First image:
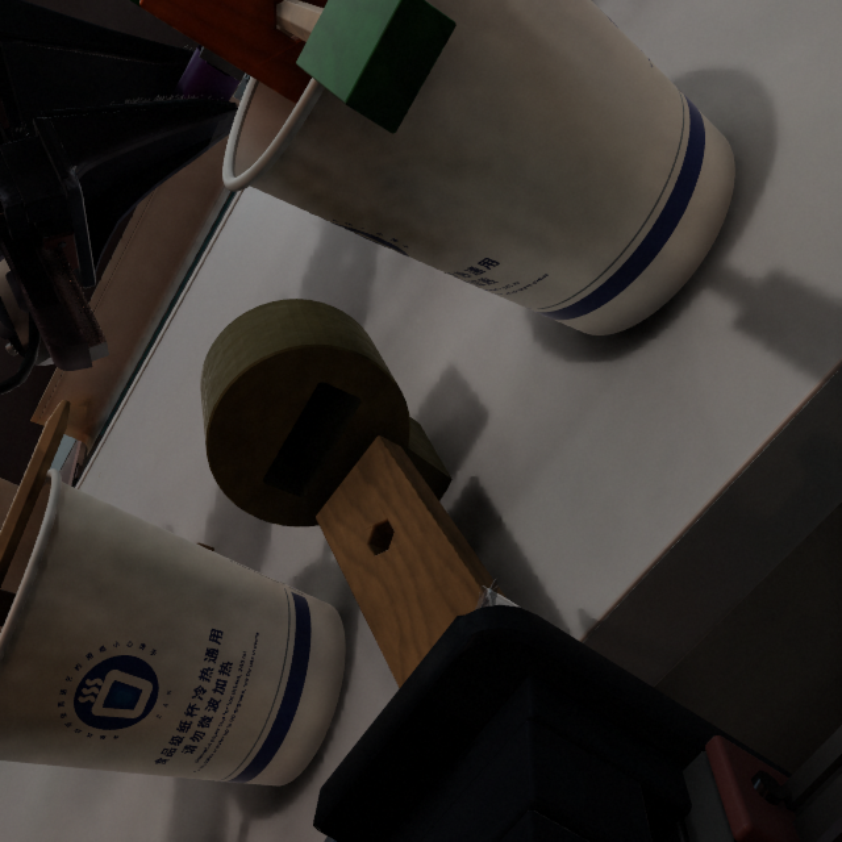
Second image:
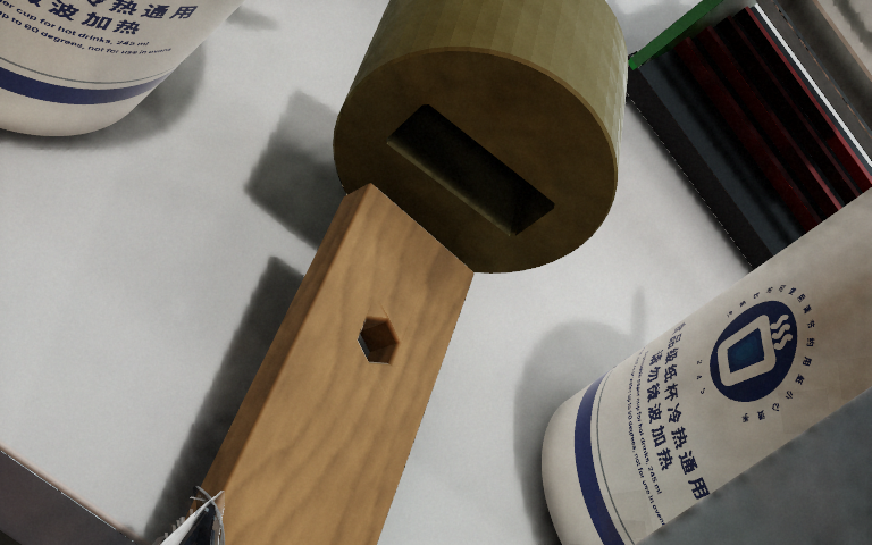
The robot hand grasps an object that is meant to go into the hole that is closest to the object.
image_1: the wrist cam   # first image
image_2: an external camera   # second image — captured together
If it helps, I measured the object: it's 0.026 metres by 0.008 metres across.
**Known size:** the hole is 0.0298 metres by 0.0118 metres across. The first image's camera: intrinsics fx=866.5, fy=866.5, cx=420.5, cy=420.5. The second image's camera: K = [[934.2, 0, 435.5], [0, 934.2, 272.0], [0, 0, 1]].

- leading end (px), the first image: (357,481)
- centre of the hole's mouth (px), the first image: (311,441)
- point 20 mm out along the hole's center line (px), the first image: (325,482)
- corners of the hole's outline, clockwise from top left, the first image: (320,380), (363,399), (303,498), (261,482)
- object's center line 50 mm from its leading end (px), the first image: (441,624)
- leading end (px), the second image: (411,234)
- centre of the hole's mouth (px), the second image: (471,173)
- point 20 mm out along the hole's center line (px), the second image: (450,254)
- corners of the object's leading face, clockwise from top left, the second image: (343,195), (371,179), (477,272), (447,283)
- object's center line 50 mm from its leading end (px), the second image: (301,493)
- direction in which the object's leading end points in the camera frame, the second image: [0.30, -0.77, 0.57]
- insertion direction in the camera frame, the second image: [0.19, -0.71, 0.68]
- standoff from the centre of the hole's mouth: 8 mm
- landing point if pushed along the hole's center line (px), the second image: (420,203)
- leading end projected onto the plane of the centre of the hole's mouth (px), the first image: (351,464)
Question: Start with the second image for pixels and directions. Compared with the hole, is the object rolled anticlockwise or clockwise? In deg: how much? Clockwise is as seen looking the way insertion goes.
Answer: clockwise, 7°
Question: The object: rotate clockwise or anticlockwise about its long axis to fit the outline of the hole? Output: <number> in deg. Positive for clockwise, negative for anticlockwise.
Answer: -7
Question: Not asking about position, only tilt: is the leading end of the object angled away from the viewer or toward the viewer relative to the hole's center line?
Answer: toward
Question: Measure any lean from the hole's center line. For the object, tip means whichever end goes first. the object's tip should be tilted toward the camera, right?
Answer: no
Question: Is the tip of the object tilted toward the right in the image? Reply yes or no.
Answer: yes
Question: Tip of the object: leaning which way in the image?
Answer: Right
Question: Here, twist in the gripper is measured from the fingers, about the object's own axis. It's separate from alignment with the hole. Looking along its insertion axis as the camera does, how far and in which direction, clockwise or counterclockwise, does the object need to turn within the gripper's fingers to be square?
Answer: It needs to turn 5° counterclockwise in the fingers.
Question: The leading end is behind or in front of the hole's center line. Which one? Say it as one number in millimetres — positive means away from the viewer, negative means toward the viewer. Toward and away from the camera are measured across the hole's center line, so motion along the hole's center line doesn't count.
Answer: 10
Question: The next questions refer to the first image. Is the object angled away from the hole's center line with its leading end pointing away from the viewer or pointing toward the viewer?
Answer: toward
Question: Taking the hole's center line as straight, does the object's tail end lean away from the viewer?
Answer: yes
